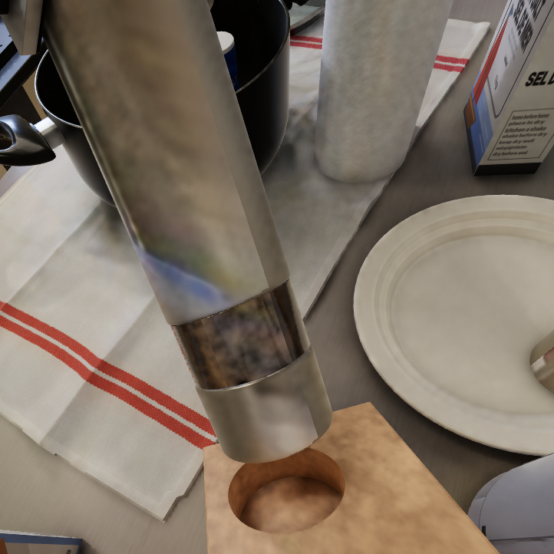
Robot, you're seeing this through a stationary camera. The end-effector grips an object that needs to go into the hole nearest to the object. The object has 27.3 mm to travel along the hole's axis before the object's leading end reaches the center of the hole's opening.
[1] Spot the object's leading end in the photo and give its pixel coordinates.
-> (276, 430)
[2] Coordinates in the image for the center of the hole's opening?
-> (284, 484)
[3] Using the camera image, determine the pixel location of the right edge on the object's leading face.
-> (331, 411)
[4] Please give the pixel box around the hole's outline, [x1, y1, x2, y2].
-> [228, 446, 344, 533]
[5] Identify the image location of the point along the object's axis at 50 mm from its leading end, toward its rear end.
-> (239, 331)
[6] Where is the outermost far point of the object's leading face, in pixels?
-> (270, 407)
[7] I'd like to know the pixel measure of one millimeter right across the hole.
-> 2.1
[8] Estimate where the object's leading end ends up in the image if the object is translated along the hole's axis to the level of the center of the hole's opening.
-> (287, 472)
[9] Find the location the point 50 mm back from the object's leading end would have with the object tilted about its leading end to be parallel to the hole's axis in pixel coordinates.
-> (250, 333)
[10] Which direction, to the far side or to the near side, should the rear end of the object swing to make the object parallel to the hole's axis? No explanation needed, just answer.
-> near side
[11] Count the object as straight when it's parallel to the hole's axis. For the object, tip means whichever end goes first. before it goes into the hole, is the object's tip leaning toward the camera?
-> yes
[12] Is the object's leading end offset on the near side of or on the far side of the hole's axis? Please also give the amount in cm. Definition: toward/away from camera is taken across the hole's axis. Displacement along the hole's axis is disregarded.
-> far side, 0.77 cm
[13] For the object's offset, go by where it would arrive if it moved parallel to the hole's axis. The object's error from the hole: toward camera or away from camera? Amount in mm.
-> Away from camera, 7.7 mm.
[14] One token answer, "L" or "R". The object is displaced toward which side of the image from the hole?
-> R
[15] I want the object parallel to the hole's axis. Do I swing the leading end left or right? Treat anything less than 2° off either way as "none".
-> left
